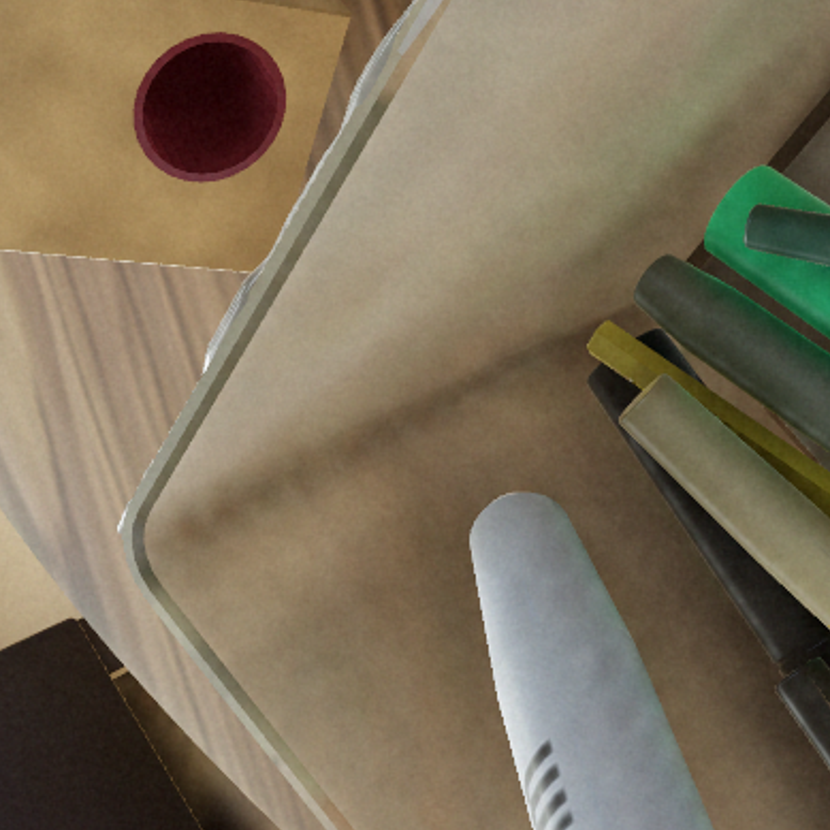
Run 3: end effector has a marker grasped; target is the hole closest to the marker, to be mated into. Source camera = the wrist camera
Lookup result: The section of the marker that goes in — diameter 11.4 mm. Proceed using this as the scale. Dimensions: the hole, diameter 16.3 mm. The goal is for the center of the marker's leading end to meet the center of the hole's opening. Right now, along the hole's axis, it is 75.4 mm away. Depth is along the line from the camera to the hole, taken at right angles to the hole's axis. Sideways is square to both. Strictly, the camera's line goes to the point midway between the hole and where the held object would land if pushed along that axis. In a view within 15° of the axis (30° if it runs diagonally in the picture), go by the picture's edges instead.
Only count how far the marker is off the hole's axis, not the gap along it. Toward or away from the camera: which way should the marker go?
Toward the camera
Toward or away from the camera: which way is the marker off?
Away from the camera
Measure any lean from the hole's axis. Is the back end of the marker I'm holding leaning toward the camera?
Yes.
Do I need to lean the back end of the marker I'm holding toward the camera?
No.
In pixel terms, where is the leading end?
(512, 515)
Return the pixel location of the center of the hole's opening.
(210, 109)
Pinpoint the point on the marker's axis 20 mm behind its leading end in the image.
(563, 660)
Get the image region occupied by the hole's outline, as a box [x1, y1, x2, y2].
[142, 41, 276, 173]
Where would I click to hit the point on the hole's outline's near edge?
(175, 54)
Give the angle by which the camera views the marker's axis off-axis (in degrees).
36
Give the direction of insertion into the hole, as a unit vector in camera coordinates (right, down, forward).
[-0.30, -0.65, 0.70]
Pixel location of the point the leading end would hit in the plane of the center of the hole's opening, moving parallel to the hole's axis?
(261, 122)
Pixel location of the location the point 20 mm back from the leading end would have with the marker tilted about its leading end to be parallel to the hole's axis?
(614, 673)
